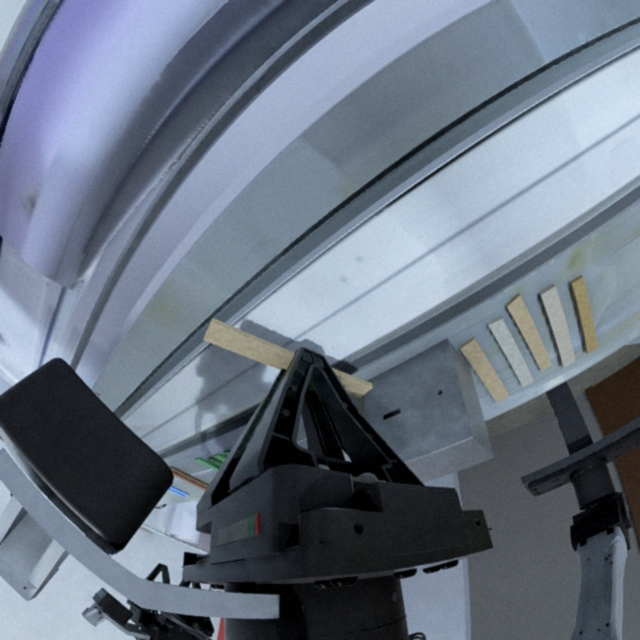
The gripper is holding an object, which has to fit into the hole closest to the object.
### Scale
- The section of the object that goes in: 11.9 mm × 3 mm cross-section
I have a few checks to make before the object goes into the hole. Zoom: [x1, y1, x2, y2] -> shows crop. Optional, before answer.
[330, 320, 450, 440]
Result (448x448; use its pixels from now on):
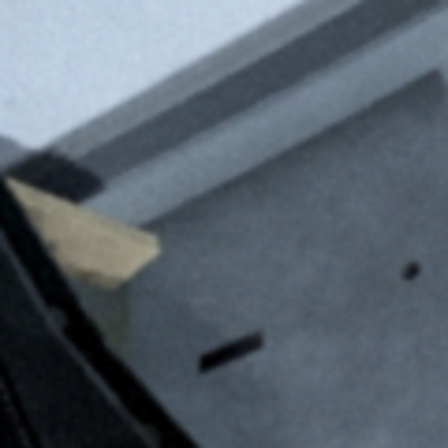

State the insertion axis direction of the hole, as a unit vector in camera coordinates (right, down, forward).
[0.68, 0.59, 0.43]

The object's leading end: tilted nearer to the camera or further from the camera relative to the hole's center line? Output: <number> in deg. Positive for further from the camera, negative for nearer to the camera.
-2

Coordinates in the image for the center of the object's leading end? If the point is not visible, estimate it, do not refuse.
(136, 264)

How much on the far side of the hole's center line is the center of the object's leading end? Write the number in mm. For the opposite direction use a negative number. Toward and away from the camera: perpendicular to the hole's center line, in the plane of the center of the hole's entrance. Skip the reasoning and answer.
-8.0

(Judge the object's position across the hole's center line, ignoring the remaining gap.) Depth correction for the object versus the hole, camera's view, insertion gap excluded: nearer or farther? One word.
farther

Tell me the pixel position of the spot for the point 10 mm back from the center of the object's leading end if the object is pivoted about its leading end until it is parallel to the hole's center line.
(94, 231)

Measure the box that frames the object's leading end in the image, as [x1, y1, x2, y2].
[111, 237, 164, 290]

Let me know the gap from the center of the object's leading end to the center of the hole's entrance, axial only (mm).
35.4 mm

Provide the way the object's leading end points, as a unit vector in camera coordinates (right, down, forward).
[0.83, 0.38, 0.41]

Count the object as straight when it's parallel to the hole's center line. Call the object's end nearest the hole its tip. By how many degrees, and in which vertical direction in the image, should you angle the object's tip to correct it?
15° down

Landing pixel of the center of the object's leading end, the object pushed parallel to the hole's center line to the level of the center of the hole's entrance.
(264, 363)

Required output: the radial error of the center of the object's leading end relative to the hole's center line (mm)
8.2 mm
